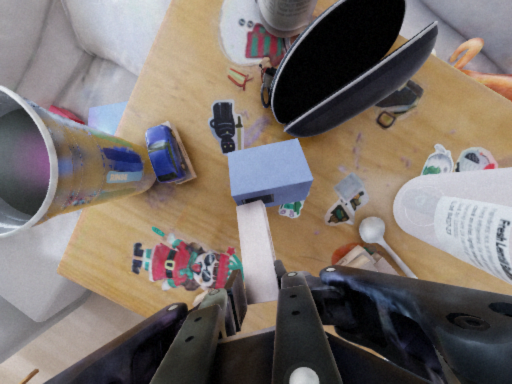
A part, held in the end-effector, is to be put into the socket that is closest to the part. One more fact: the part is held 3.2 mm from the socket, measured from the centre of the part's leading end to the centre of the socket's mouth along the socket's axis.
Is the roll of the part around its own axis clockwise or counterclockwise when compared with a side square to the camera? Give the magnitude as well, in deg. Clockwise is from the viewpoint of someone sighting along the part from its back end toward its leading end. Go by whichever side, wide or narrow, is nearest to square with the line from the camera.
Counterclockwise, 15 deg

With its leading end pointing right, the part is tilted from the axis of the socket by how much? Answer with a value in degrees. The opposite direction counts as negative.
0

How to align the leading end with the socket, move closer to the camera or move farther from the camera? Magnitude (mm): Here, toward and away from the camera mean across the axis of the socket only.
Hard to tell from this view: somewhere between 7 mm closer and 4 mm farther. I'd look again from closer, or from another side.

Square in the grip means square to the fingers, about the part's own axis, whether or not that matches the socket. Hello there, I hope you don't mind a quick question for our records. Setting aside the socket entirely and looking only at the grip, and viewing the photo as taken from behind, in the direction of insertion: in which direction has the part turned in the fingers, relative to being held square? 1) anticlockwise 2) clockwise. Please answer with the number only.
1

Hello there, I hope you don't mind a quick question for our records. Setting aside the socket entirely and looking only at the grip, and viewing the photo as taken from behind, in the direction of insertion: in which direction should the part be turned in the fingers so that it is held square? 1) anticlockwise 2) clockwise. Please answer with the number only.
2

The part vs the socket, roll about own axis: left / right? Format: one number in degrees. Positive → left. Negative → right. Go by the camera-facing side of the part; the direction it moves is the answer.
10

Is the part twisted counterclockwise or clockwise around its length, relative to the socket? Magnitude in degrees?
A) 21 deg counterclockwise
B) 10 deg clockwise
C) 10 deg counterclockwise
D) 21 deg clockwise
C

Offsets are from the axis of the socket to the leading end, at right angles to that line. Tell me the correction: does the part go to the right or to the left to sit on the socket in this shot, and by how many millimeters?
To the right, 8 millimeters

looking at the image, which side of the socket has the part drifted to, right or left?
left

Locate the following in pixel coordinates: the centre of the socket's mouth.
(258, 201)

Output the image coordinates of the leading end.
(250, 205)

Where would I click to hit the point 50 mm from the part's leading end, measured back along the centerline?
(259, 262)

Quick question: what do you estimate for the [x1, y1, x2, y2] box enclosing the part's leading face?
[235, 199, 264, 211]

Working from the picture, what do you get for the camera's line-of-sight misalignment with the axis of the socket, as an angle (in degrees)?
66 deg

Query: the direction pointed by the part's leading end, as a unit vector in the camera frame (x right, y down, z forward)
[-0.16, -0.87, 0.47]

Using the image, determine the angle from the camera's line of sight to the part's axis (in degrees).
67 deg

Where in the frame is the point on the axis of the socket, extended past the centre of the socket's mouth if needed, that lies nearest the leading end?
(258, 204)

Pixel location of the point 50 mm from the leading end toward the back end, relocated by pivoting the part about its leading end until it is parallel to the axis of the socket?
(259, 262)

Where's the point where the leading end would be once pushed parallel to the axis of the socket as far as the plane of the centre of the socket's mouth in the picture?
(250, 202)
